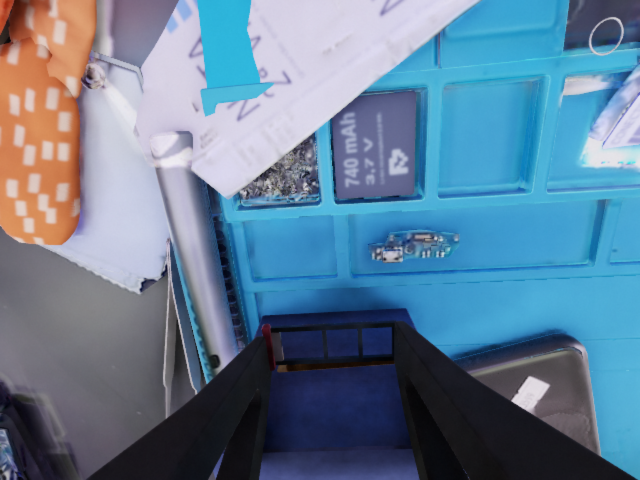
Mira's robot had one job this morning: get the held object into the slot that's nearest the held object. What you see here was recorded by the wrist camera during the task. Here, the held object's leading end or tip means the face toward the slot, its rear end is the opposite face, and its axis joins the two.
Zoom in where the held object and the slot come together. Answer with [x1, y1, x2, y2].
[200, 220, 460, 480]
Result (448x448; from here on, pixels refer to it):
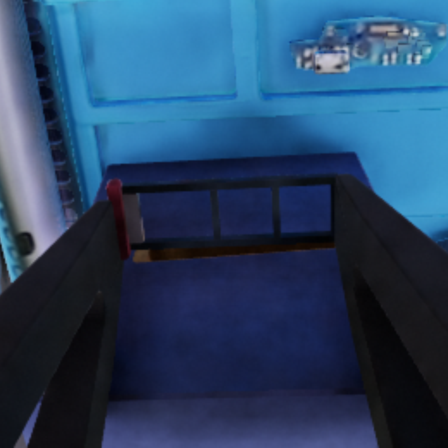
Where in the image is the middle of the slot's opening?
(244, 251)
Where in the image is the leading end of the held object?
(227, 252)
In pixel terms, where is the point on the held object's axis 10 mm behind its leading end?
(223, 206)
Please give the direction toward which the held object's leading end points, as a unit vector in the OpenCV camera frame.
[0.07, 0.95, 0.31]
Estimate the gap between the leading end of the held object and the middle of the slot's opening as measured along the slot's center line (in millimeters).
11
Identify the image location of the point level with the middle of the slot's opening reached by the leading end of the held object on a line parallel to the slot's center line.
(230, 297)
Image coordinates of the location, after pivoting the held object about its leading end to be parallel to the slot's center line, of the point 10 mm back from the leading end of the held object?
(223, 206)
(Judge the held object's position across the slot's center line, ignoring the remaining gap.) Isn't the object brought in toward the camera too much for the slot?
Yes
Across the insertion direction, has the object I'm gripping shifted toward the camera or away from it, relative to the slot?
It has shifted toward the camera.
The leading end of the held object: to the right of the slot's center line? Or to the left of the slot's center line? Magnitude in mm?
3 mm left
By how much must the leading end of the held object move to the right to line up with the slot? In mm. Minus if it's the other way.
+3
